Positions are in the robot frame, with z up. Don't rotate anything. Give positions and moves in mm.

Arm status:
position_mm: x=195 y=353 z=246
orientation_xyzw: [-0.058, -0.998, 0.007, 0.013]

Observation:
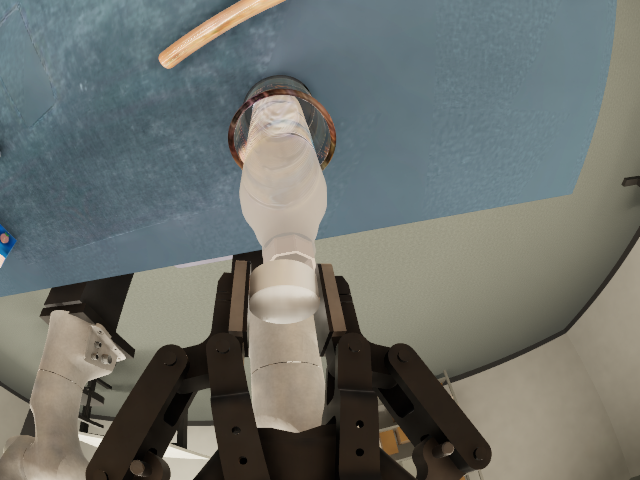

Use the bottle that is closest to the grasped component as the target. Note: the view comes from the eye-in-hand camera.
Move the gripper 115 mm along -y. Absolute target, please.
x=195 y=238 z=246

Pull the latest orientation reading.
[-0.058, -0.998, 0.007, 0.013]
